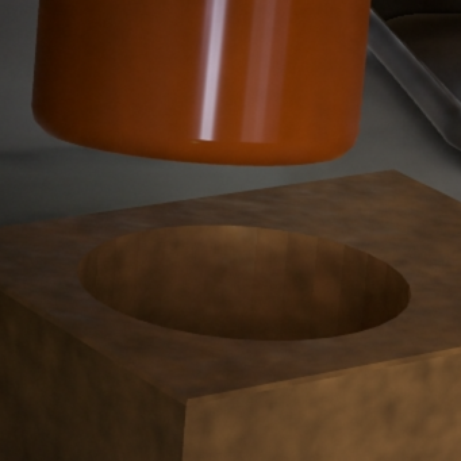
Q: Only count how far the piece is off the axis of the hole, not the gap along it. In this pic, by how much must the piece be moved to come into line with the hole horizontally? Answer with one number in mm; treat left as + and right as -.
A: -9.0 mm
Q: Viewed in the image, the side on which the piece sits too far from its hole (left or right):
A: Left
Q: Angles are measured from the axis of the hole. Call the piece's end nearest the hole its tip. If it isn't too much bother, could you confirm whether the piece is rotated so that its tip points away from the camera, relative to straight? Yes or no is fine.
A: No
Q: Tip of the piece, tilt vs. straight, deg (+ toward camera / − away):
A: 10°
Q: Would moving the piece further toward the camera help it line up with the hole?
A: No
